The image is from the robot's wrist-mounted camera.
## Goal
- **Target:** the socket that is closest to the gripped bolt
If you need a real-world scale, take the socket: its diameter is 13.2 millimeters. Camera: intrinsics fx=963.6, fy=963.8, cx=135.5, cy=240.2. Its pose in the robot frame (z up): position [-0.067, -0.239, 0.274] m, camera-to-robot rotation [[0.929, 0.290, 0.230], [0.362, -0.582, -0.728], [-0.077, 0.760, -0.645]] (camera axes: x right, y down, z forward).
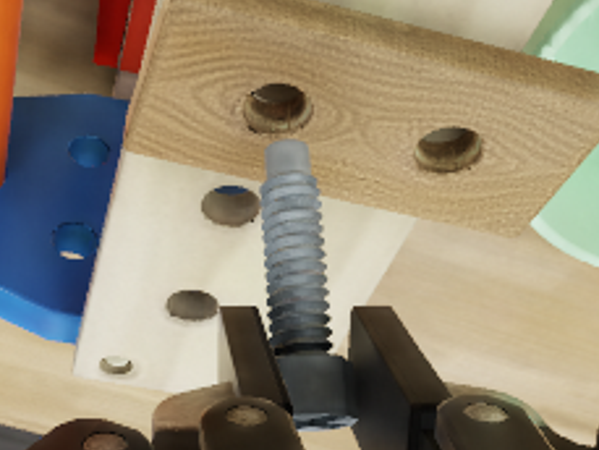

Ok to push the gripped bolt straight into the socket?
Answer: Not yet. Swing the gripped bolt's tail end 2.2° left and 20.2° toward the camera, pivoting on its leading end. Shift the gripped bolt 1.7 mm left and 1.3 mm toward the camera. Then slide it straight in.
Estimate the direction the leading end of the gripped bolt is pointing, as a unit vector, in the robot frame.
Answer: [-0.20, 0.28, -0.94]
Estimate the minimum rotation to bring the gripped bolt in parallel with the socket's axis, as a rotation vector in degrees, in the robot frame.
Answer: [-17, -12, 0]
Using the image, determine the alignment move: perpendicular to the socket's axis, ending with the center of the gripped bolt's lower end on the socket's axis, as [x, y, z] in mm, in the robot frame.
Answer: [-2.1, 0.3, 0.0]
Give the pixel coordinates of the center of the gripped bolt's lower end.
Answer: (286, 147)
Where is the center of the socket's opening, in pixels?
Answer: (276, 111)
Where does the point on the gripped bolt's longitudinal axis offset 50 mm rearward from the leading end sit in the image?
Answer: (306, 411)
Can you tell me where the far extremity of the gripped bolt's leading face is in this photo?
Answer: (286, 157)
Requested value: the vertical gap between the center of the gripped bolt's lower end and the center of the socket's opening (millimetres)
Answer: 9.0 mm
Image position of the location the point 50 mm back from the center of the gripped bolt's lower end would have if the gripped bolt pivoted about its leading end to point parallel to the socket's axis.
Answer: (294, 371)
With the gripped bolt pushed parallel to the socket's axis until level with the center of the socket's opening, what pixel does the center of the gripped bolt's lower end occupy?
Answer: (285, 115)
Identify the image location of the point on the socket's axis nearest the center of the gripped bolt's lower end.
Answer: (277, 143)
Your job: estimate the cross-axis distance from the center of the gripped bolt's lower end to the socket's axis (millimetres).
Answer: 2.1 mm
